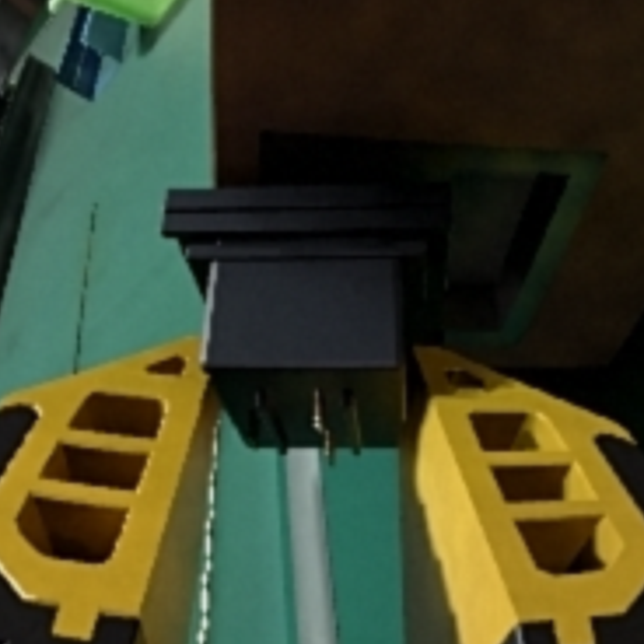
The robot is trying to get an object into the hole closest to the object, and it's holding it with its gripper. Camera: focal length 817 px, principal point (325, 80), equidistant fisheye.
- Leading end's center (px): (319, 260)
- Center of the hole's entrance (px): (411, 258)
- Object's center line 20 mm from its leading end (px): (315, 368)
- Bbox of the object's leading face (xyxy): [165, 179, 450, 318]
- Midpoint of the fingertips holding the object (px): (314, 370)
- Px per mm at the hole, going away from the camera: 3.4
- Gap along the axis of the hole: 3.9 mm
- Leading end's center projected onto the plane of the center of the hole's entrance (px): (319, 242)
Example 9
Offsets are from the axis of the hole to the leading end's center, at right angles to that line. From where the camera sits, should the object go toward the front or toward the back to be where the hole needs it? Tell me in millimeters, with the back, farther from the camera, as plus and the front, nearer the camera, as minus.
+5.1 mm
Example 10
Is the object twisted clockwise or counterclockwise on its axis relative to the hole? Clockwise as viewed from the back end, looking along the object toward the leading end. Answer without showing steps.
Counterclockwise
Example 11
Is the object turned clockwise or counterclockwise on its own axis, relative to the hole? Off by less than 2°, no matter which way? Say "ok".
Counterclockwise
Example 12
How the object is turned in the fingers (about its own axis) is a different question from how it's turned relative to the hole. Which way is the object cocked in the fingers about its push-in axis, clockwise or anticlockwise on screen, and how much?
anticlockwise, 10°
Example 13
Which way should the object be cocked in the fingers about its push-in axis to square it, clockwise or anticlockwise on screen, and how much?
clockwise, 10°
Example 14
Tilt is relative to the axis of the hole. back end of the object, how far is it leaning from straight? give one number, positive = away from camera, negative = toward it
+7°
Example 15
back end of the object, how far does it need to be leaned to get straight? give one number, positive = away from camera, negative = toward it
-7°
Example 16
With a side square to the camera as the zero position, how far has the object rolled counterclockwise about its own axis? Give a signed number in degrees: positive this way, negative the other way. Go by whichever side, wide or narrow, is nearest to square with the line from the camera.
7
